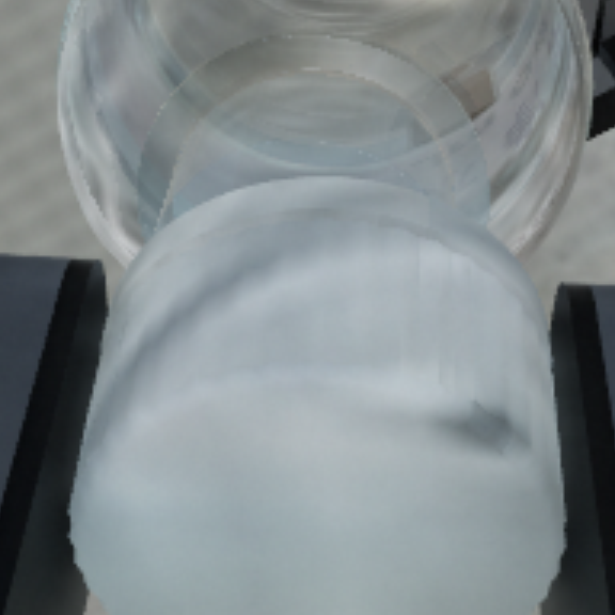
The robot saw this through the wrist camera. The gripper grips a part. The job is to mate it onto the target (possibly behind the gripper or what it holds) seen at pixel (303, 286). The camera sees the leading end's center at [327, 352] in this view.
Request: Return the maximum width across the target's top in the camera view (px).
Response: 319
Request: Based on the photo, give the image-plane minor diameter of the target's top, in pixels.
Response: 286
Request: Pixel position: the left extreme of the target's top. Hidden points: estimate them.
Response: [143, 271]
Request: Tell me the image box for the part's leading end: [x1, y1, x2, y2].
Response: [105, 176, 547, 502]
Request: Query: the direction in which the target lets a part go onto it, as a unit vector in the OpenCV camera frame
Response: [0.02, -0.26, 0.97]
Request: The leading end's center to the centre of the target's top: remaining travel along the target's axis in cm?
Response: 1.49 cm
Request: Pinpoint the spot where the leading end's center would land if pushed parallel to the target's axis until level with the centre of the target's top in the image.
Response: [335, 255]
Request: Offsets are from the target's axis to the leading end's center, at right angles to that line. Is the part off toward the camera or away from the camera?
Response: toward the camera
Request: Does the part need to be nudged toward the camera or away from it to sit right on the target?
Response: Away from it
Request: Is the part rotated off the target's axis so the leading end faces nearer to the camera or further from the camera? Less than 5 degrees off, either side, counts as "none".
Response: nearer
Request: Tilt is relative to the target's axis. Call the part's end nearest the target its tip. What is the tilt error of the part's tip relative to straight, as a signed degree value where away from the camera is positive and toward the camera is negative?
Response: -16°
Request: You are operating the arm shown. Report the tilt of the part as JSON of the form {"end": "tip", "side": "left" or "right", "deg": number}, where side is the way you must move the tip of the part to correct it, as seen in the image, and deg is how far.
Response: {"end": "tip", "side": "right", "deg": 2}
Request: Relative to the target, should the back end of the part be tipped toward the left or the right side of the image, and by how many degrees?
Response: Toward the left side, 2 degrees
